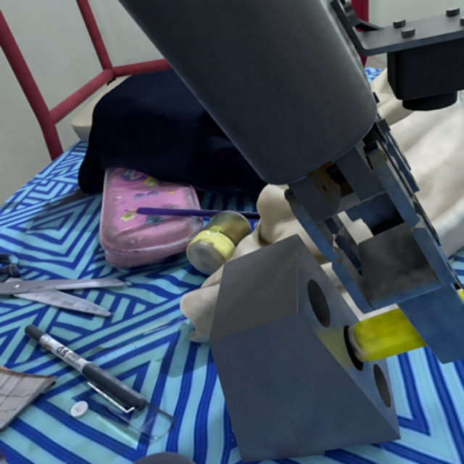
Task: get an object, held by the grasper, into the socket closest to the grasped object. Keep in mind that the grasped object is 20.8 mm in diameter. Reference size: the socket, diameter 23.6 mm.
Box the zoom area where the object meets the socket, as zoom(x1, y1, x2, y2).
zoom(310, 280, 420, 390)
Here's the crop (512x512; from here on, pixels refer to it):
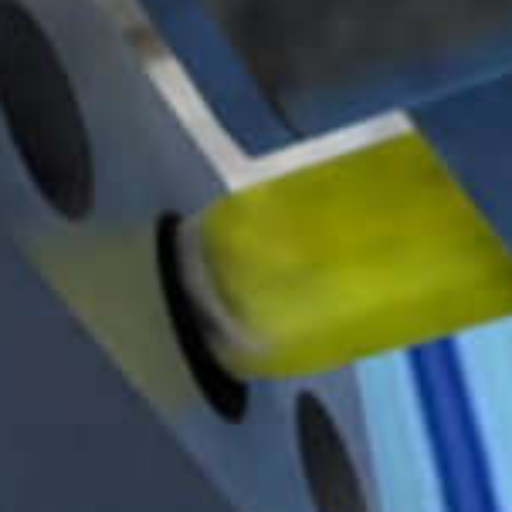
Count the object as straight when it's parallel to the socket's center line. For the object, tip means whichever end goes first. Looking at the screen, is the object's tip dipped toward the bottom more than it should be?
Yes
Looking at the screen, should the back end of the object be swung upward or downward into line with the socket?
downward
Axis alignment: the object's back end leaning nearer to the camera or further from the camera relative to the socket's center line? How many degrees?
Nearer, 3 degrees
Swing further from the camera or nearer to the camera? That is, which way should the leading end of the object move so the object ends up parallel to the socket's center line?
Nearer
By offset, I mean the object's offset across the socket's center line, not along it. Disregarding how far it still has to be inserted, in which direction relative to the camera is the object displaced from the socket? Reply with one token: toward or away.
away
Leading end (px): [214, 299]
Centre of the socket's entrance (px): [201, 314]
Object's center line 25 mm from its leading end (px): [432, 230]
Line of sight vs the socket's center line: 74 degrees
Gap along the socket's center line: 0.8 mm
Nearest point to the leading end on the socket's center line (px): [209, 313]
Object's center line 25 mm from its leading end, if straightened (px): [439, 241]
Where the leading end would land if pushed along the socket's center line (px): [207, 300]
